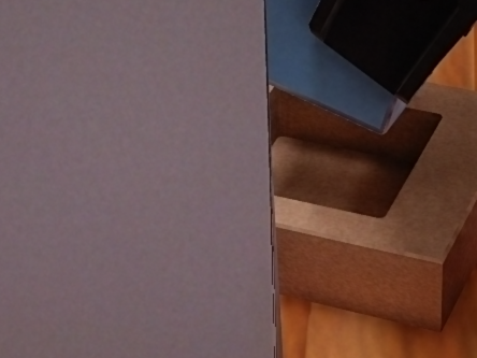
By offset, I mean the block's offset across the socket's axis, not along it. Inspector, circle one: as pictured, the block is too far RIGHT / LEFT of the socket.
Right

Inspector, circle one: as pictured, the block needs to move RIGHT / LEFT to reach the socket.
Left

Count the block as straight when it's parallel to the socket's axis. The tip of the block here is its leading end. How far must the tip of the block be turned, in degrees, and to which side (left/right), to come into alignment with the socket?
17 degrees, right

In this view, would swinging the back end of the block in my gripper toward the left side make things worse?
No

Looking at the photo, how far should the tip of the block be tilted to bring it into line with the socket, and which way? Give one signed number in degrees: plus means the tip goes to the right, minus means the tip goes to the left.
17°

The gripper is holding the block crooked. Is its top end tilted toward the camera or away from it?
away

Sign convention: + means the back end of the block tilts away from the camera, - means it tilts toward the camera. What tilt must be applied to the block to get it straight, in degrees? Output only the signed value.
-3

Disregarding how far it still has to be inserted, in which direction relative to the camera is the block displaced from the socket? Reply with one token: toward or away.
away

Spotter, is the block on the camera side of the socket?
No
